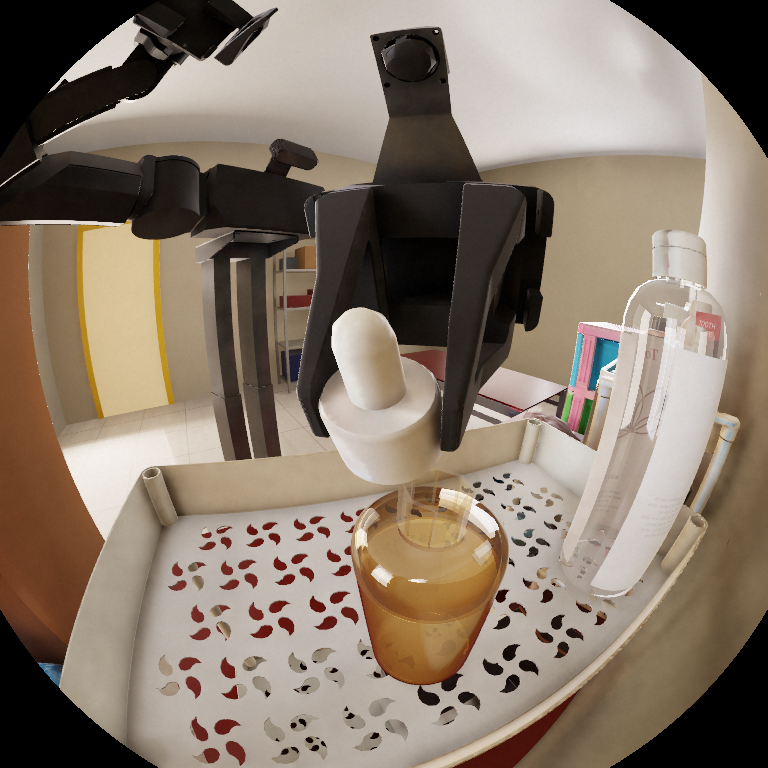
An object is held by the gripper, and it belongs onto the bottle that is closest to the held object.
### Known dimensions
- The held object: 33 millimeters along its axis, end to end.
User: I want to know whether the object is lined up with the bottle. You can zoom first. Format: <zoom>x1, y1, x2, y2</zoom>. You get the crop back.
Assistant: <zoom>160, 260, 530, 630</zoom>
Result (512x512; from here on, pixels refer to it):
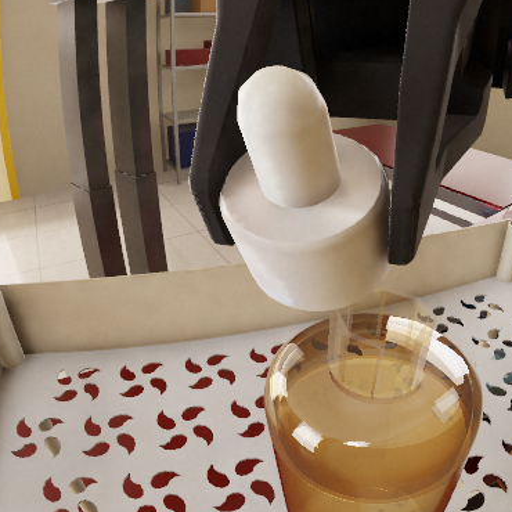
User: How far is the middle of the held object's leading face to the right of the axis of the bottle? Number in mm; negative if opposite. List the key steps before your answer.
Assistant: Bottom at [320, 247], bottle at [383, 314]
Gap along the axis ≈ 15.3 mm
Pushed straight on, it lands at [317, 319]
Its miss has a component of 64.9 px to the left
Scale that way ≈ 5.39 px/mm
Offset = 64.9 / 5.39 = 12.0 mm
=> -12.0
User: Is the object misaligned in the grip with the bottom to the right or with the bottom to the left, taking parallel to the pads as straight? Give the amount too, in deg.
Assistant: 0°
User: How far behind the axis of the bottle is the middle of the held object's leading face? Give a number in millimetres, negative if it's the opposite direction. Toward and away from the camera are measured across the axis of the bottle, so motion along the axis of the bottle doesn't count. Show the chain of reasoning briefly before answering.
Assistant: Bottom at [320, 247], bottle at [383, 314]
Gap along the axis ≈ 15.3 mm
Pushed straight on, it lands at [317, 319]
Its miss has a component of 10.0 px toward the viewer
Scale that way ≈ 3.24 px/mm
Offset = 10.0 / 3.24 = 3.1 mm
=> -3.1
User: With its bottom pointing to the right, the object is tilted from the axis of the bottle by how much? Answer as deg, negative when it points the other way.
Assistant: 4
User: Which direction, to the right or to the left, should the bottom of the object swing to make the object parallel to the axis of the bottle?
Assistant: left
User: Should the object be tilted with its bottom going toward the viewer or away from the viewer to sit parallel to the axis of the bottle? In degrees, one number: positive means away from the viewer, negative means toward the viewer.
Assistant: -25
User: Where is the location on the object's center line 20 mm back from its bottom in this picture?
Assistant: [307, 154]
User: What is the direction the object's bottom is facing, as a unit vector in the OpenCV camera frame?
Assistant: [0.10, 0.74, 0.67]
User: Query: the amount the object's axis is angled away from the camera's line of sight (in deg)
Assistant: 38°
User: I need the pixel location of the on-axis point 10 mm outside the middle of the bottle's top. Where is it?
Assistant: [388, 270]
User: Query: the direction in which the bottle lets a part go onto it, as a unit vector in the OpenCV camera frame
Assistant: [-0.02, 0.95, 0.31]
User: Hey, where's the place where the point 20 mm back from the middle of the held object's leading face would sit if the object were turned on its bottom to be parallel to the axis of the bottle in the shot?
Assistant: [324, 128]
